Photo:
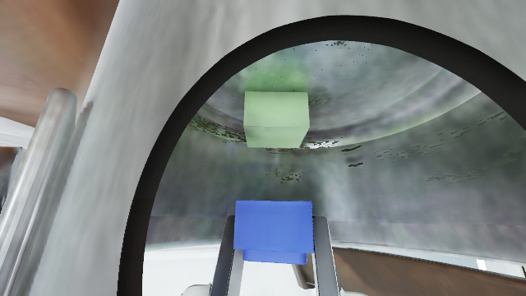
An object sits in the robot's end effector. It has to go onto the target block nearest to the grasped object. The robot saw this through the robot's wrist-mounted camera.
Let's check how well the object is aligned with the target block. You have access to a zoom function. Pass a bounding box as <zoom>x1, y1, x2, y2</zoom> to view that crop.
<zoom>160, 70, 360, 270</zoom>
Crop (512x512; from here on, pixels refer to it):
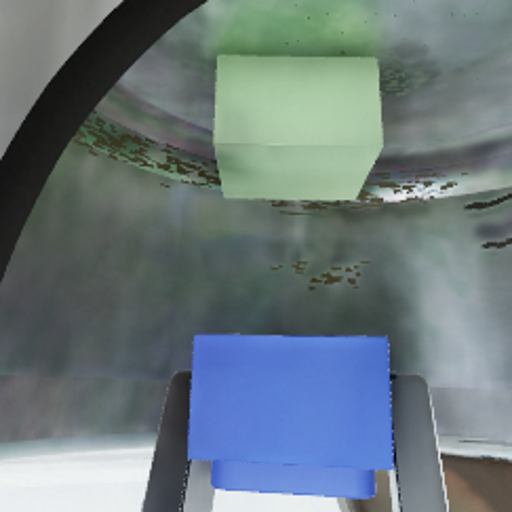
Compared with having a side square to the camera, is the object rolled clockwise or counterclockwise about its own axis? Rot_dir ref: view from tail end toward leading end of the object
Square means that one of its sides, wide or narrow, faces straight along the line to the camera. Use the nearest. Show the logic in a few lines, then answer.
Across its leading end, its midline runs from x=217, y=337 to x=384, y=339
Square to the camera, that would run from x=215, y=337 to x=383, y=340
So it's rolled about 7° counterclockwise
=> Counterclockwise
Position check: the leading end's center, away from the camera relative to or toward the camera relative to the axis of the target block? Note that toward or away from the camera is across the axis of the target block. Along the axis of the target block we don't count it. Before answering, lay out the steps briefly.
Leading end at x=299, y=338, target block at x=293, y=176
Gap along the axis ≈ 33.6 mm
Pushed straight on, it lands at x=296, y=172
Its miss has a component of 3.4 px toward the camera
Scale that way ≈ 1.79 px/mm
Offset = 3.4 / 1.79 = 1.9 mm
=> Toward
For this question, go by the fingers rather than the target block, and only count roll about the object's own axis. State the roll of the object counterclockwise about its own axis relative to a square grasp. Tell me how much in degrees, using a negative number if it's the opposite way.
+2
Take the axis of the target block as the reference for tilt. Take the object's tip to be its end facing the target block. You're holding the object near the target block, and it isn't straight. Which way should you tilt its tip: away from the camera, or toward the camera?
away
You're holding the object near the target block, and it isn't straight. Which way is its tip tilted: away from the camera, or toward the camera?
toward
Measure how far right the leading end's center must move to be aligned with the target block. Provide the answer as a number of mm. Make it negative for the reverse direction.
-0.7
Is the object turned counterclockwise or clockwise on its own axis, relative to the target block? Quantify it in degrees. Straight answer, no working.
11° counterclockwise
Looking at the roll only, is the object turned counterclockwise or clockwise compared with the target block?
Counterclockwise
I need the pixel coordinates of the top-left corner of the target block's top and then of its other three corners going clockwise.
x=212, y=143, x=385, y=145, x=355, y=202, x=222, y=200
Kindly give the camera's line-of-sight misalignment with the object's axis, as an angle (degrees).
88
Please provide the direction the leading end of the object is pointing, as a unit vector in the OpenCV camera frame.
[0.02, -0.96, 0.28]
